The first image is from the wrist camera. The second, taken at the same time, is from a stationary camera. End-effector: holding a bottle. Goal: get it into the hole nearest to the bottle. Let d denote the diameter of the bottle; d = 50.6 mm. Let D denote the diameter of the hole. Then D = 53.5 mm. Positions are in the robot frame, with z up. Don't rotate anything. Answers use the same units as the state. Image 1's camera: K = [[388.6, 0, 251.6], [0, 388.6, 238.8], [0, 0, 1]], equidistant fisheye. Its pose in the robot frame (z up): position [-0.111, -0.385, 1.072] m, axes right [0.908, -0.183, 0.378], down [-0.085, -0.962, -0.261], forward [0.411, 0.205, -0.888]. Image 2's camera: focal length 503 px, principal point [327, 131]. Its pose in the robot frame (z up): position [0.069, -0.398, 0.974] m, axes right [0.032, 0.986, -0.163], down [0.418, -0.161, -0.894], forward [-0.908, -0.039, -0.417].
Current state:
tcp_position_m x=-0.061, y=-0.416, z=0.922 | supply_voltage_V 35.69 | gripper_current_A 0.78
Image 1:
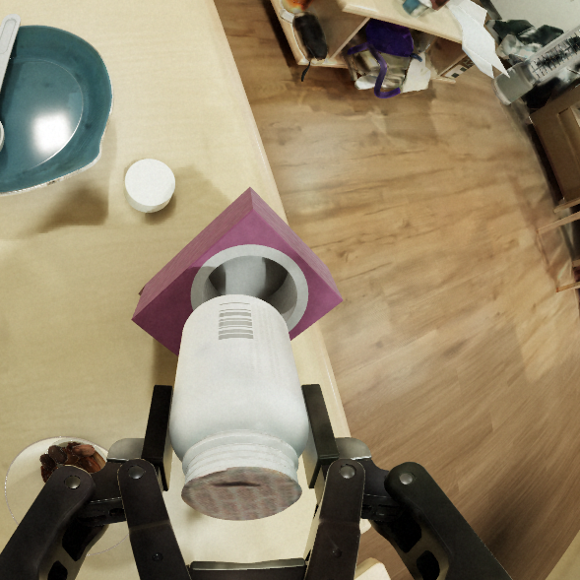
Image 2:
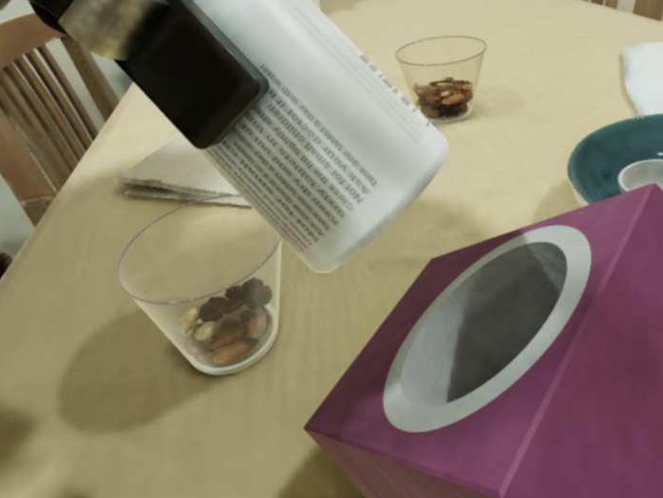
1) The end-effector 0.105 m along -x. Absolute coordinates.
x=-0.166, y=-0.416, z=0.922
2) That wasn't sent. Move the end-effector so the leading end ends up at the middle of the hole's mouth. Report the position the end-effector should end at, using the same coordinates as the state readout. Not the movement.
x=-0.041, y=-0.398, z=0.900
